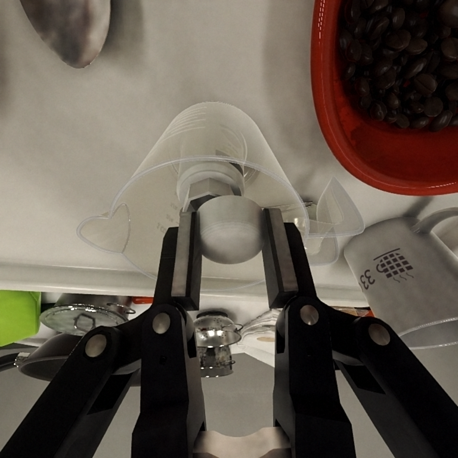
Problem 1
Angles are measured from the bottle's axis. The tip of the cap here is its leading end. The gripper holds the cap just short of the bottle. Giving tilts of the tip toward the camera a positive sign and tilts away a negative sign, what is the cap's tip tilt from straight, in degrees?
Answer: +4°
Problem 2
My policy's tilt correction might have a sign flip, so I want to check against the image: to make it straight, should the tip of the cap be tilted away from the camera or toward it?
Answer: The tip should be tilted away from the camera.
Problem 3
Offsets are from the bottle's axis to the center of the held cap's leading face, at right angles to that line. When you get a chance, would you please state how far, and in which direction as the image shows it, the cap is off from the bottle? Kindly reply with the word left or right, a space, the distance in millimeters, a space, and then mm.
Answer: right 9.3 mm
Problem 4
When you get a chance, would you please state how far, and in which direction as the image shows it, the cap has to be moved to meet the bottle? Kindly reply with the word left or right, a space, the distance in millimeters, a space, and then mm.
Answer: left 9.3 mm
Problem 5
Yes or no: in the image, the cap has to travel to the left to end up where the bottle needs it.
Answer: Yes
